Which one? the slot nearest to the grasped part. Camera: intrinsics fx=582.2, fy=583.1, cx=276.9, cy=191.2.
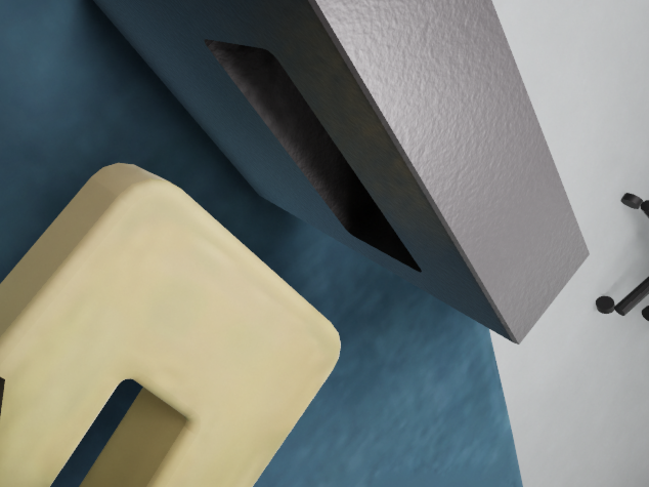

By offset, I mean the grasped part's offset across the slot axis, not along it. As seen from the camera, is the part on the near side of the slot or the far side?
far

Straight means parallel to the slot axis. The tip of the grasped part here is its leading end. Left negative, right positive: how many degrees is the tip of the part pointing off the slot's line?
-4.4°

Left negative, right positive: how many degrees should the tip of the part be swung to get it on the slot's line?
4.4°
